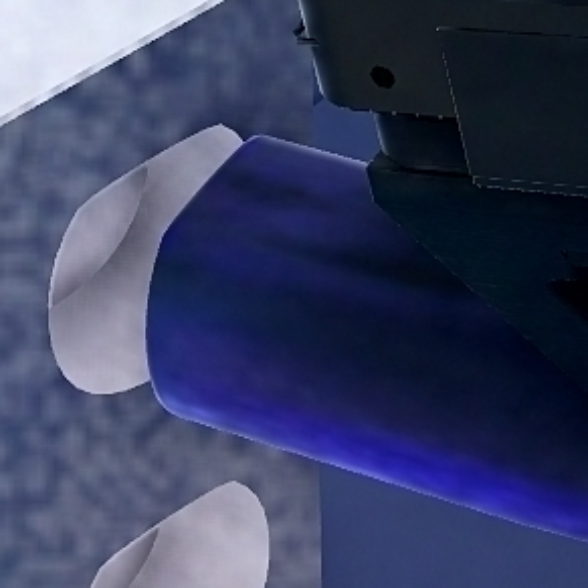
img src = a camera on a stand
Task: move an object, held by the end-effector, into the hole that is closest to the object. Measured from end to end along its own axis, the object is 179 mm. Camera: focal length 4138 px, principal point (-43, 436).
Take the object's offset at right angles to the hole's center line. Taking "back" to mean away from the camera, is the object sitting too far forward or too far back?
too far back

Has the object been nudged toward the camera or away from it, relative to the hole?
Away from it

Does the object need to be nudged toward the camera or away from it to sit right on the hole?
Toward it

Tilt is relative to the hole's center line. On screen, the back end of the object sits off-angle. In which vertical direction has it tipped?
Up

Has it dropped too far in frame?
No

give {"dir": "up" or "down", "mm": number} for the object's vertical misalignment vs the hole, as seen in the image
{"dir": "up", "mm": 2.0}

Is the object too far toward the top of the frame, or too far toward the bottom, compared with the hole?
Too far toward the top

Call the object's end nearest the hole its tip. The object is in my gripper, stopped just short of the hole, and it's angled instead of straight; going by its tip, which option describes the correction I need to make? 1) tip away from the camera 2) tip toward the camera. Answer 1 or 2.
1

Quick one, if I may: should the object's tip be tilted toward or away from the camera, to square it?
Away

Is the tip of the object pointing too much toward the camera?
Yes
